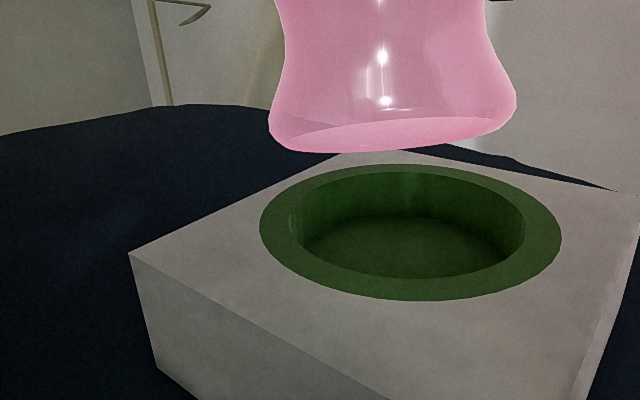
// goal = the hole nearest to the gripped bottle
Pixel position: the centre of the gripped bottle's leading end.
(388, 131)
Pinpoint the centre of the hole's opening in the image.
(402, 213)
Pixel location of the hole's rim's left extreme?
(290, 210)
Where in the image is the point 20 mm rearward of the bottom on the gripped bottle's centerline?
(383, 60)
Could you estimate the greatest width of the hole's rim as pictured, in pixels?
238
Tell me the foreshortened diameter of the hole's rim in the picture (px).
106
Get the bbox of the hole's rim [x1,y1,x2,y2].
[288, 171, 526, 278]
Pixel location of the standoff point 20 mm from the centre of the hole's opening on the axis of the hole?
(404, 151)
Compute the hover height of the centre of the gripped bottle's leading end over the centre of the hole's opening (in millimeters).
25.3
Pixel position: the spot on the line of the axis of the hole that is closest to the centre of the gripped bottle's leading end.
(405, 134)
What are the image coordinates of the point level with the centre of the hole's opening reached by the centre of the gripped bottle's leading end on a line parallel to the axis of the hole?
(387, 210)
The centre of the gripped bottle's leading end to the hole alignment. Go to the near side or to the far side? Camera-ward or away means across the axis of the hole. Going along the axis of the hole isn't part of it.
near side
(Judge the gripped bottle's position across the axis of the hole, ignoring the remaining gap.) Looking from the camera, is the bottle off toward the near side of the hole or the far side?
Far side
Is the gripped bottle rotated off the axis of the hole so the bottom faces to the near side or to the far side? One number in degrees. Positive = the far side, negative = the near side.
-8.8
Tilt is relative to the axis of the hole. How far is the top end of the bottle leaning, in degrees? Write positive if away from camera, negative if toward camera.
+8.8°
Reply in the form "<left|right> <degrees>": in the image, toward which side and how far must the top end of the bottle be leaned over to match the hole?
right 5.3
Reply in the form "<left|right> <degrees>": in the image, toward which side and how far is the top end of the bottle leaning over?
left 5.3
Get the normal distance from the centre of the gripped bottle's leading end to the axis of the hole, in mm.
5.1
